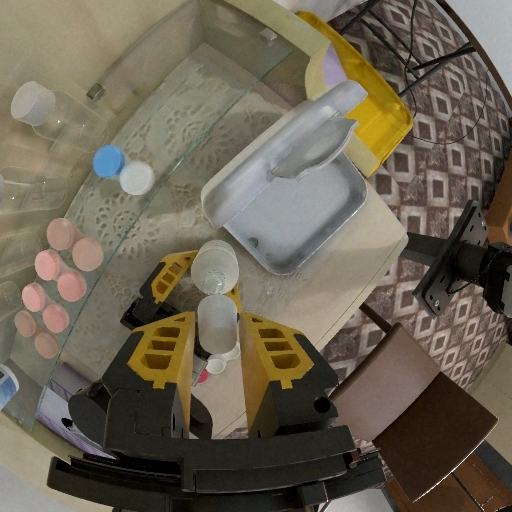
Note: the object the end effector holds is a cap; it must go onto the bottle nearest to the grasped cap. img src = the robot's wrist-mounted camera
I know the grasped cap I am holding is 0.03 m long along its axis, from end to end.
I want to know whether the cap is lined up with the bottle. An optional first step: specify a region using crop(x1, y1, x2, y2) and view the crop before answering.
crop(170, 260, 270, 360)
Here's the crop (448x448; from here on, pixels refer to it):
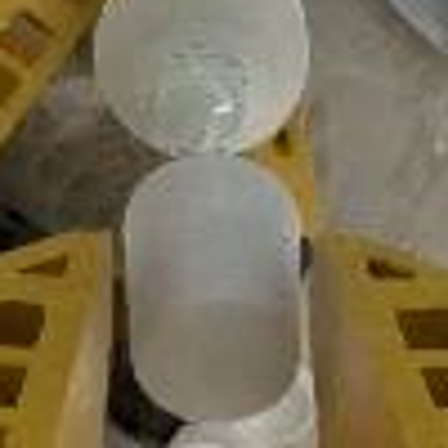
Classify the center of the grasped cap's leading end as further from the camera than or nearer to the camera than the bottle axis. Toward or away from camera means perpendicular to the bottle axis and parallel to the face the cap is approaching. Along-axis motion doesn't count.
further
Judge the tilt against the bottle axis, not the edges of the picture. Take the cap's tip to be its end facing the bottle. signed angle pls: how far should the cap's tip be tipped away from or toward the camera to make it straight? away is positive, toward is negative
+9°
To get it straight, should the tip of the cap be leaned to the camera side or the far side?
Lean it 9° to the far side.
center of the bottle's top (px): (191, 134)
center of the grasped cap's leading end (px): (212, 228)
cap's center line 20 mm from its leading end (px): (214, 314)
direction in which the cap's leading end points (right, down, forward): [-0.15, -0.35, 0.92]
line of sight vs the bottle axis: 19 deg
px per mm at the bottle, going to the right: 6.2
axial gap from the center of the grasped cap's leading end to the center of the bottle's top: 26.8 mm
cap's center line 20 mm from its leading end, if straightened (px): (211, 292)
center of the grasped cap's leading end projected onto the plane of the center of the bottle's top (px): (213, 161)
